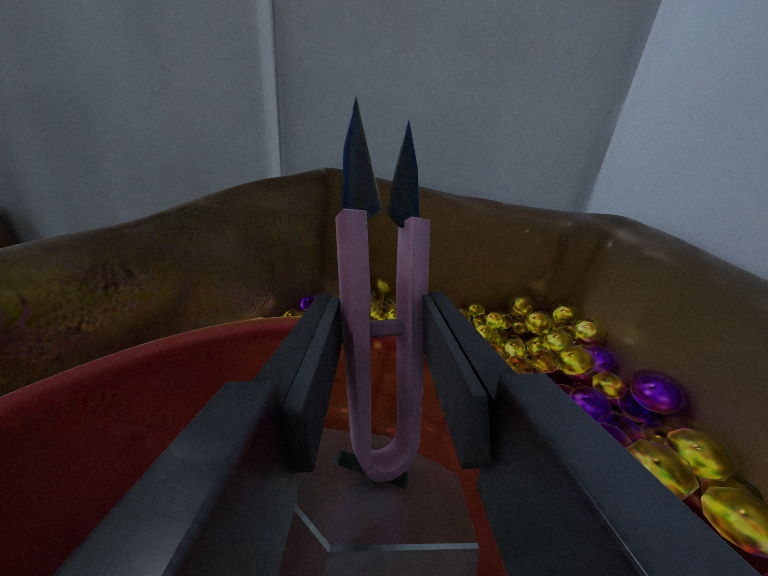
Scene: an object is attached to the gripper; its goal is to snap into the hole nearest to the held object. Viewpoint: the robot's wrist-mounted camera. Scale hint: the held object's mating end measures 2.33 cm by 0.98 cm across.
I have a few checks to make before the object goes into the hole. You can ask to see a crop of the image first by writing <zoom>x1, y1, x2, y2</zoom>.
<zoom>210, 170, 590, 550</zoom>
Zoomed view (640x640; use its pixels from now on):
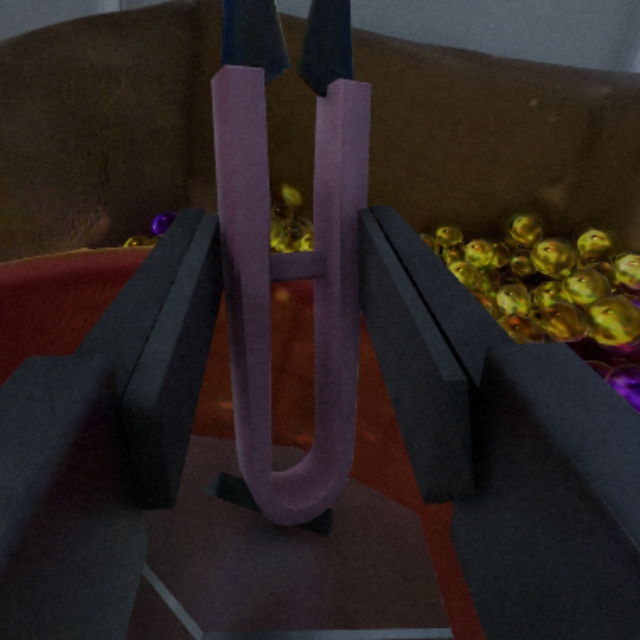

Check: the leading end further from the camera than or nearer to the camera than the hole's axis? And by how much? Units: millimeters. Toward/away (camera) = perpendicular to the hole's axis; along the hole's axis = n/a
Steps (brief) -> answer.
Leading end at (295, 504), hole at (270, 501)
Gap along the axis ≈ 1.8 mm
Pushed straight in, it lands at (293, 516)
Its miss has a component of 7.2 px nearer to the camera
Scale that way ≈ 2.64 px/mm
Offset = 7.2 / 2.64 = 2.7 mm
So: 2.7 mm nearer

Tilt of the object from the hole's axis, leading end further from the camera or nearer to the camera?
Further

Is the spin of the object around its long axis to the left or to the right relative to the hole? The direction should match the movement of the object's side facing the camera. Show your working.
Across its leading end, its midline runs from (269, 513) to (320, 495)
Matched to the hole, that would run from (268, 500) to (323, 508)
So it's rolled about 36° to the right
So: Right

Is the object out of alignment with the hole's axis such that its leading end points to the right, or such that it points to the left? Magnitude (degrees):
12 deg right

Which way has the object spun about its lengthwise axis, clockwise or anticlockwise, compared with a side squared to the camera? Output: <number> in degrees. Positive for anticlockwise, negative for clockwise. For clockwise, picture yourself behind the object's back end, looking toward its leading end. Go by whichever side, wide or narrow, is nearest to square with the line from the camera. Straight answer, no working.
+24

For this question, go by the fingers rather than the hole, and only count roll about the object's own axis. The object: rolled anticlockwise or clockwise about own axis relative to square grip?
Anticlockwise
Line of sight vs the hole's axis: 67 deg
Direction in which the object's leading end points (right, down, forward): [0.01, 1.00, 0.01]
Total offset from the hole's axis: 5.4 mm
